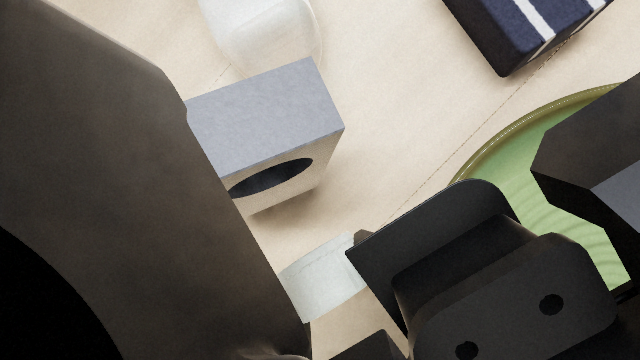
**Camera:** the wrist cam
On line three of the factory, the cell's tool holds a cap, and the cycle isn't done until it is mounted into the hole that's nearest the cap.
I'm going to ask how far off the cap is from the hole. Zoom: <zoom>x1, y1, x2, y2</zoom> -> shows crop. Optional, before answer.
<zoom>150, 130, 380, 360</zoom>
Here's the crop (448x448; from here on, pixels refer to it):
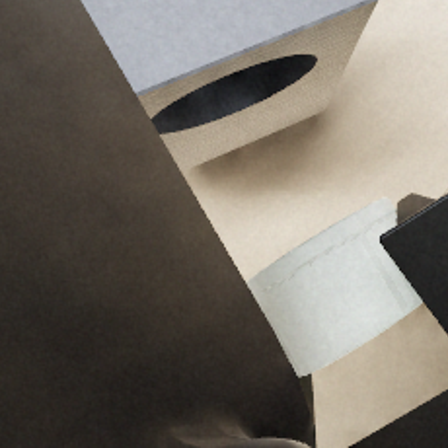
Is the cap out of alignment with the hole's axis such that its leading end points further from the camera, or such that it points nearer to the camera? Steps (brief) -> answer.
If it were straight, the cap would be seen about 93° from end-on
It's seen about 87° from end-on
Its rear end leans 93 - 87 = 6° nearer to the camera, so its leading end points further from the camera
So: further
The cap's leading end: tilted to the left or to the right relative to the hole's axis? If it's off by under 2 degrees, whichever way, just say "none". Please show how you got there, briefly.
Leading end at (316, 240)
10 mm back along its center line: (343, 287)
If it were straight, that would be at (337, 290)
The difference has a component of 6.2 px to the right
At about 5.32 px/mm, that's 6.2 / 5.32 = 1.2 mm
Its rear end leans asin(1.2 / 10) = 7° that way, so its leading end points to the left
So: left
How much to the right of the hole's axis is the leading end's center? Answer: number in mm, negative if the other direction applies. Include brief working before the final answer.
Leading end at (316, 240), hole at (233, 95)
Gap along the axis ≈ 32.5 mm
Pushed straight in, it lands at (249, 88)
Its miss has a component of 17.4 px to the right
Scale that way ≈ 5.06 px/mm
Offset = 17.4 / 5.06 = 3.4 mm
So: +3.4
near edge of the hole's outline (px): (224, 76)
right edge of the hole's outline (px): (317, 60)
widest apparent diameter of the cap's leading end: 170 px
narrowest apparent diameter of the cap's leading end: 10 px
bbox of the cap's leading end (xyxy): [241, 195, 387, 286]
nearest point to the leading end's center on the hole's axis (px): (299, 248)
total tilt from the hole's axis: 9 degrees
